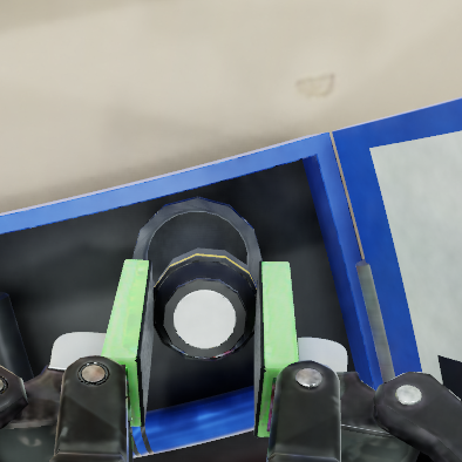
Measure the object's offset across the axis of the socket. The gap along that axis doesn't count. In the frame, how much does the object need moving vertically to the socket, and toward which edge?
7.7 mm, toward the top edge
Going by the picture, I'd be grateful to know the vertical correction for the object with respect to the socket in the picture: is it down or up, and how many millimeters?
Up, 7.7 mm
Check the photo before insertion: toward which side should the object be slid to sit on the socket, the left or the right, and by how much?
The left, 3.0 mm
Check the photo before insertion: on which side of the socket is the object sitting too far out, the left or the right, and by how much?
The right, 3.0 mm
